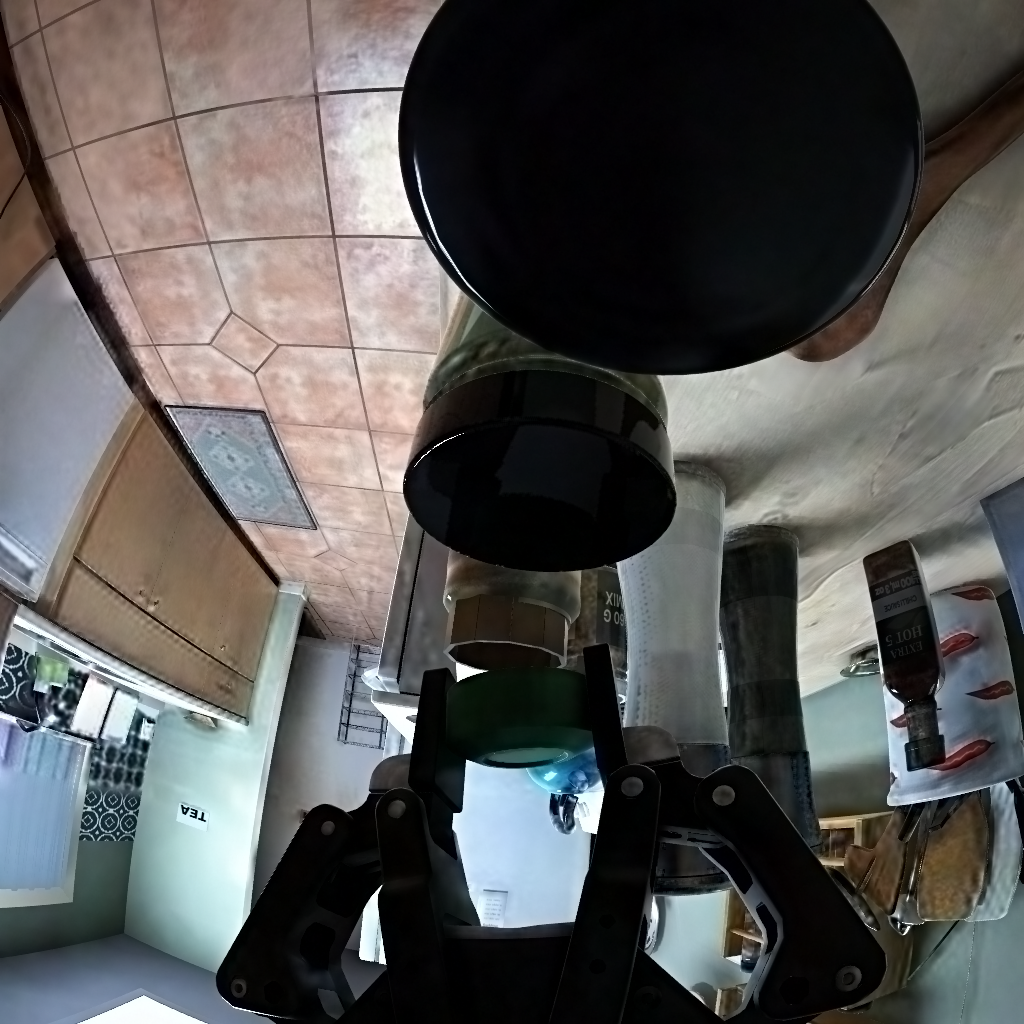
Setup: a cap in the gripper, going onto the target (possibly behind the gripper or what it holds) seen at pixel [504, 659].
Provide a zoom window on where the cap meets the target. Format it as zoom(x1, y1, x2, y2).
zoom(390, 600, 650, 860)
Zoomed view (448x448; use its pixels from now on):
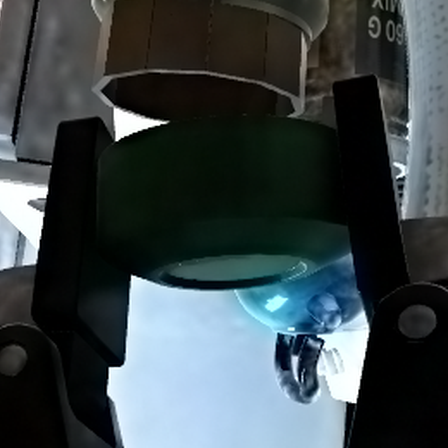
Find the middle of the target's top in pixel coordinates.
(197, 102)
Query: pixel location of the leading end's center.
(225, 162)
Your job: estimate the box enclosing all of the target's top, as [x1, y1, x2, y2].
[95, 69, 302, 128]
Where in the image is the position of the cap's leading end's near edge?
(229, 113)
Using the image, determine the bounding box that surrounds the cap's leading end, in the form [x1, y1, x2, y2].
[97, 113, 352, 200]
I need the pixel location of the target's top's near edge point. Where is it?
(198, 70)
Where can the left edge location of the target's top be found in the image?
(93, 91)
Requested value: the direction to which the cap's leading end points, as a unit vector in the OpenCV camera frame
[-0.05, -0.77, 0.64]
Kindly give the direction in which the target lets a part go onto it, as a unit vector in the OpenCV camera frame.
[0.09, -0.84, 0.53]
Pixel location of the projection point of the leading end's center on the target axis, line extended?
(192, 162)
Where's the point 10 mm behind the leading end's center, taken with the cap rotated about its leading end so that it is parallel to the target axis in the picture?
(220, 223)
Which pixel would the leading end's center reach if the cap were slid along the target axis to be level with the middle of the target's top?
(230, 102)
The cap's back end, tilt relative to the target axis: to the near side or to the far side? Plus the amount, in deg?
8° to the near side
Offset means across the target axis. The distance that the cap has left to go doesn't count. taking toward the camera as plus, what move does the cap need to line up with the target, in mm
-2.0 mm
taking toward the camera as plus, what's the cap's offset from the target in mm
+2.0 mm
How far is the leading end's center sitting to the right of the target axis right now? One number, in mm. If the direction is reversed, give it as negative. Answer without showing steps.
5.4
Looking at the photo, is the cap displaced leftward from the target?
No
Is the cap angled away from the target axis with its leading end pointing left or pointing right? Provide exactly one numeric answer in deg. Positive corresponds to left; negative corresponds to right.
8
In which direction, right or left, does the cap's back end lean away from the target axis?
Right
